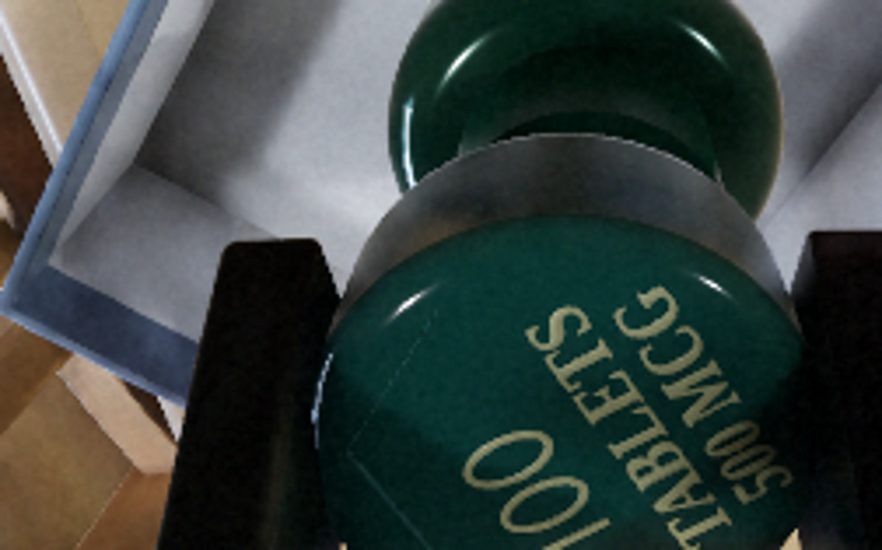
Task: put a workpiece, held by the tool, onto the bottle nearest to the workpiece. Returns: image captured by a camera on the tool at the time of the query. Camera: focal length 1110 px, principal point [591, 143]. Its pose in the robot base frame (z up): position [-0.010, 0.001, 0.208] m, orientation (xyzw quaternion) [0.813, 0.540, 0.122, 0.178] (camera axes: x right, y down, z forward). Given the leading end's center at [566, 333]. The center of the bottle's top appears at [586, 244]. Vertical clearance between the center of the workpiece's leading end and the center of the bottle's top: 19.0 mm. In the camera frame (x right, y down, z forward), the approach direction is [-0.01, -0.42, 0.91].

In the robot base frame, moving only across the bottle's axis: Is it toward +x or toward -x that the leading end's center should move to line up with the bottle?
+x

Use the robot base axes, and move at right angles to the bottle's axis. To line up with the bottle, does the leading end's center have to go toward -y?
no

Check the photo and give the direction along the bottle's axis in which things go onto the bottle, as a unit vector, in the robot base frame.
[0.00, 0.00, -1.00]

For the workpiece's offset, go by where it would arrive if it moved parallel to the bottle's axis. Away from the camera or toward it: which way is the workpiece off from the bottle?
toward

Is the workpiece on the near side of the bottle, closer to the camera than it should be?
Yes

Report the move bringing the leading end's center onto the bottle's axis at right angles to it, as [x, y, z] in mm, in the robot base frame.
[2.4, 0.9, 0.0]

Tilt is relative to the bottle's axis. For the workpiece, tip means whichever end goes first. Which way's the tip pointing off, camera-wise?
Away from the camera.
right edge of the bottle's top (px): [733, 246]
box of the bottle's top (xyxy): [439, 111, 732, 365]
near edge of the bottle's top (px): [588, 109]
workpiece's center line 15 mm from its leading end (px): [566, 439]
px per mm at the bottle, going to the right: 9.4
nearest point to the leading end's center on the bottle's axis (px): [586, 350]
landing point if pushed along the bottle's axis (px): [569, 229]
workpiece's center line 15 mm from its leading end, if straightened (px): [563, 444]
